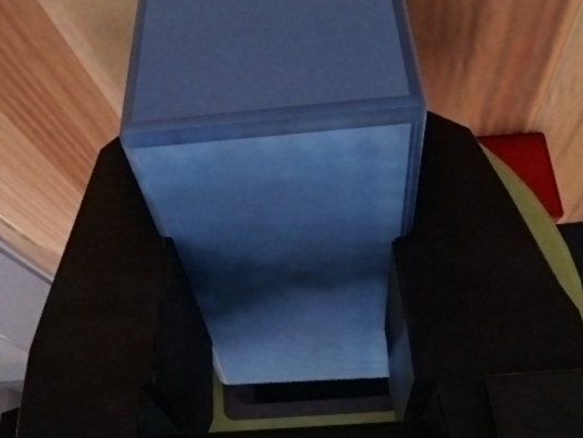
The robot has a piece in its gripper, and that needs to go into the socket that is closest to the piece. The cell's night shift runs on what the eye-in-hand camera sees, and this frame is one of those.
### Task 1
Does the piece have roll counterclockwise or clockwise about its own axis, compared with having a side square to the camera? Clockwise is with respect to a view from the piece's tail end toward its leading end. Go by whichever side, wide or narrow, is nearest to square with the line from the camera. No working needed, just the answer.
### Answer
clockwise
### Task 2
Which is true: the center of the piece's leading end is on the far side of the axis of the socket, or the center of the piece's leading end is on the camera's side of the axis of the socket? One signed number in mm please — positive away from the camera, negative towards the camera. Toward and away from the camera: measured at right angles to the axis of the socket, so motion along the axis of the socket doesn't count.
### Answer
-0.1
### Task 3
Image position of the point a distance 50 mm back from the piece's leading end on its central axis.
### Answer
(277,91)
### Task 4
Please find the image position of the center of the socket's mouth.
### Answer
(316,313)
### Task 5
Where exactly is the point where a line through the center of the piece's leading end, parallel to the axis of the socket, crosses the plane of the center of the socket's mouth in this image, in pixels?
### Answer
(303,314)
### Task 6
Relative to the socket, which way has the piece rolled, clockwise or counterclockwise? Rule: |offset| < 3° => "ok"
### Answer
ok
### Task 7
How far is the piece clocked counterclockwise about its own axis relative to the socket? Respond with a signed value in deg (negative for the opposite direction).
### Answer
-1
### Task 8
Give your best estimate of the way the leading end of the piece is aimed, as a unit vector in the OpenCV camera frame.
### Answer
[0.14, 0.57, 0.81]
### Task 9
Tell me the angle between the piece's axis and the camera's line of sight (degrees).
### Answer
29°
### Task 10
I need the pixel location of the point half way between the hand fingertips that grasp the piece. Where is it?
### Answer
(286,165)
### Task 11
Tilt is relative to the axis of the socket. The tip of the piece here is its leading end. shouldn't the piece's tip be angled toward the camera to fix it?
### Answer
no
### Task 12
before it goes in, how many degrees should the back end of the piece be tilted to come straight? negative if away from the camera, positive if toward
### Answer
+13°
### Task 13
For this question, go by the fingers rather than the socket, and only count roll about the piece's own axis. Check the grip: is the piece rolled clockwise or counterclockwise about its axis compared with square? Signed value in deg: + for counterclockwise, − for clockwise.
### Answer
-1
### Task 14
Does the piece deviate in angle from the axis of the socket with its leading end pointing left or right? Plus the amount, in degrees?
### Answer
right, 1°
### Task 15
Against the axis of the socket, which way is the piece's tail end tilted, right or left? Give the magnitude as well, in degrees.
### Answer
left, 1°
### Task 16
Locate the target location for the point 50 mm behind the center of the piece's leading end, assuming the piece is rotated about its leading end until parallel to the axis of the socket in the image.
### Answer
(289,174)
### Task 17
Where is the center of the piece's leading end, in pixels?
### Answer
(302,305)
